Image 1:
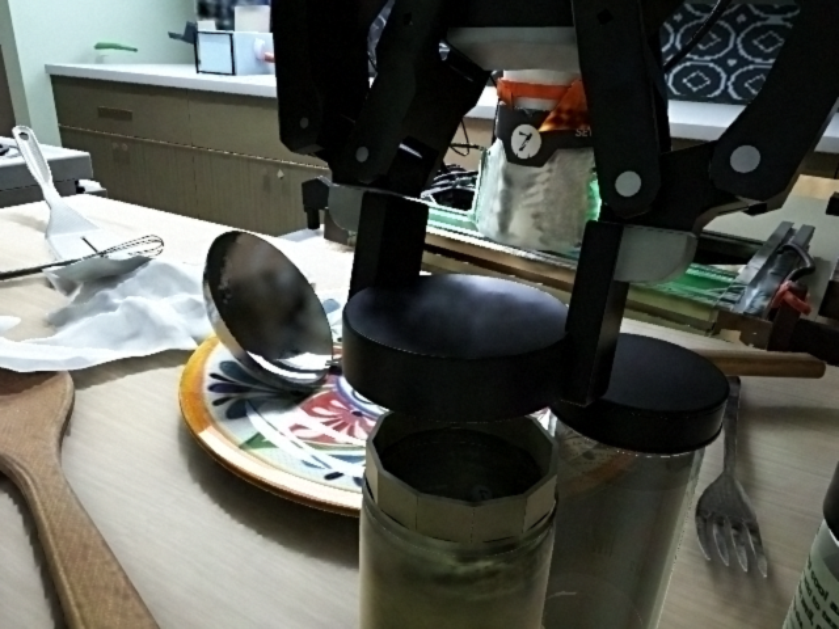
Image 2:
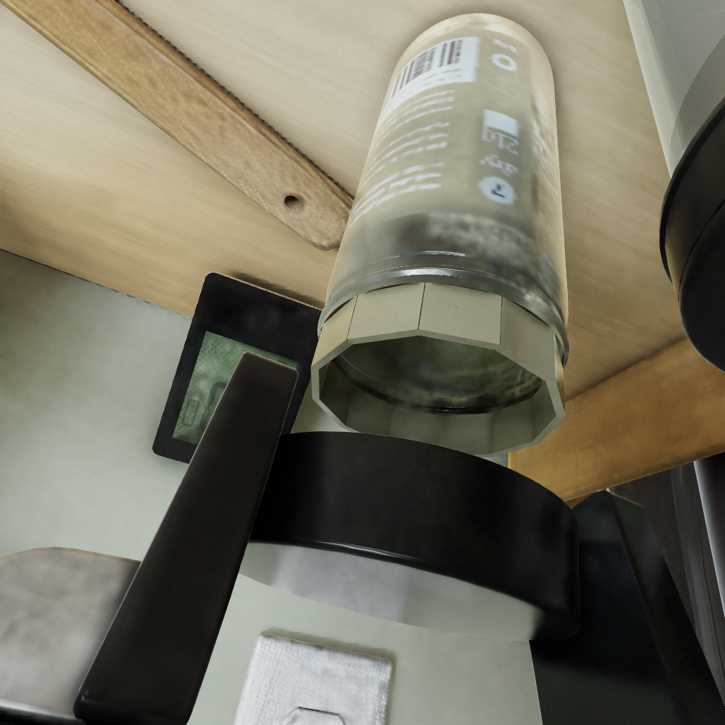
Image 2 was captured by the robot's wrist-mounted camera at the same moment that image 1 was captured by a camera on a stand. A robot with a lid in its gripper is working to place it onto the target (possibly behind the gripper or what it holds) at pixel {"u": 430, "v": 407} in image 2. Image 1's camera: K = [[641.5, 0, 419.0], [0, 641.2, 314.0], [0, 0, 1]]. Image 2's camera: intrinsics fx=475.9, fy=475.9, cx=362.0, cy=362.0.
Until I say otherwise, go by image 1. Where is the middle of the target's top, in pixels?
(463, 442)
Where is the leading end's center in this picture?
(456, 364)
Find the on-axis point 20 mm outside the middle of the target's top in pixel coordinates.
(469, 366)
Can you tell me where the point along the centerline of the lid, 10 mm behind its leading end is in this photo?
(458, 322)
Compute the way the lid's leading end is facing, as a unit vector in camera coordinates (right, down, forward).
[-0.02, 0.93, 0.37]
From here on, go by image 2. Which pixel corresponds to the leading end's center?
(398, 507)
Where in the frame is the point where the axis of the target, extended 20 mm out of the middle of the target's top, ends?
(416, 518)
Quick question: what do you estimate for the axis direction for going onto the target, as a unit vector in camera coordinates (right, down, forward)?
[0.18, -0.82, 0.53]
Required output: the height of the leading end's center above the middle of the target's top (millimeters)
19.3 mm
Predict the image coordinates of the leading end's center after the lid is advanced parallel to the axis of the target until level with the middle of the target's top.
(413, 399)
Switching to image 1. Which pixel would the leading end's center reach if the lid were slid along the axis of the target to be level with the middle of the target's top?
(450, 436)
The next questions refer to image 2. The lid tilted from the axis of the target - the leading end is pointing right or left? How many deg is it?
Right, 1 deg
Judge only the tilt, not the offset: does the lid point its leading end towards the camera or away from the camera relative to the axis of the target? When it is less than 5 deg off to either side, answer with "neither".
neither
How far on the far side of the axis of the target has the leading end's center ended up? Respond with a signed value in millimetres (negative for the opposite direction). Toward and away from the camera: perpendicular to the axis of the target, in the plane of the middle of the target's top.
-1.8
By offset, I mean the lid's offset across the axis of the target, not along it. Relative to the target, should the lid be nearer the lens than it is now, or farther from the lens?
Farther
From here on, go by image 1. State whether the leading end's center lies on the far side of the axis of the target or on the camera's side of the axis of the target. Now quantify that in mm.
Far side, 1.9 mm
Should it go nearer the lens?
Yes
